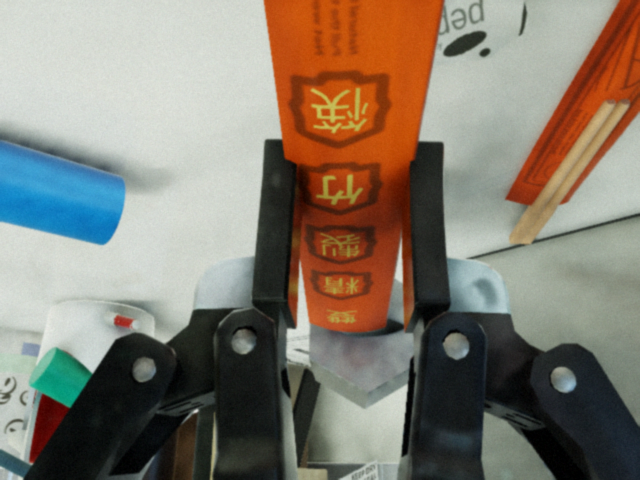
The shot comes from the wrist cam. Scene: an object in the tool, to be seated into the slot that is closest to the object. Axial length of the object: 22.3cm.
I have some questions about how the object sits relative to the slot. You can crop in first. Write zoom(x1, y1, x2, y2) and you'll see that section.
zoom(260, 180, 480, 400)
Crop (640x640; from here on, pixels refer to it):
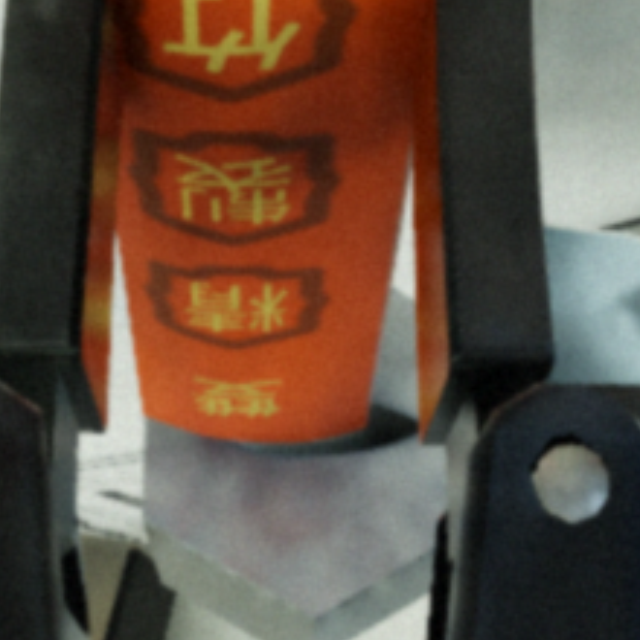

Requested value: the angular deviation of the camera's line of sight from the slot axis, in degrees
13°

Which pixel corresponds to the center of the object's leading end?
x=254, y=423

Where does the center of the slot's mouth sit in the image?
x=311, y=424

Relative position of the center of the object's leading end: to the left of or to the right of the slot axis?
left

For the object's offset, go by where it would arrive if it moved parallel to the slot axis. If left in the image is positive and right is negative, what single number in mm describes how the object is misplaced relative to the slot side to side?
+7.0 mm

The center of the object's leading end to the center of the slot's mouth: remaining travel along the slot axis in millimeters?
Hard to tell from nearly end-on: about 0 to 15 mm. A side view would help.

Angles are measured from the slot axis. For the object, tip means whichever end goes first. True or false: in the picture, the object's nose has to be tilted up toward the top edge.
True

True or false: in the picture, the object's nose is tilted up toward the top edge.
False

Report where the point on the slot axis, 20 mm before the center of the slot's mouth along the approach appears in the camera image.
x=316, y=382

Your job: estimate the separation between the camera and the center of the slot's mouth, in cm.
22.9 cm

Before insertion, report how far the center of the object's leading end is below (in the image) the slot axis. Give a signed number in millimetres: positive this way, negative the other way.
0.4

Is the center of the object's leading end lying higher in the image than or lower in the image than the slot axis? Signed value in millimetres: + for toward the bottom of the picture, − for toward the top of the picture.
0.4

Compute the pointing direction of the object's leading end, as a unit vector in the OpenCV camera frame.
[0.03, 0.45, 0.89]

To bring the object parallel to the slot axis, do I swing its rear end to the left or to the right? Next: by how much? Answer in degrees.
left, 1°

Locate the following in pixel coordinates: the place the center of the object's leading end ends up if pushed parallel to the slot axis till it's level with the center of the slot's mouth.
x=254, y=428
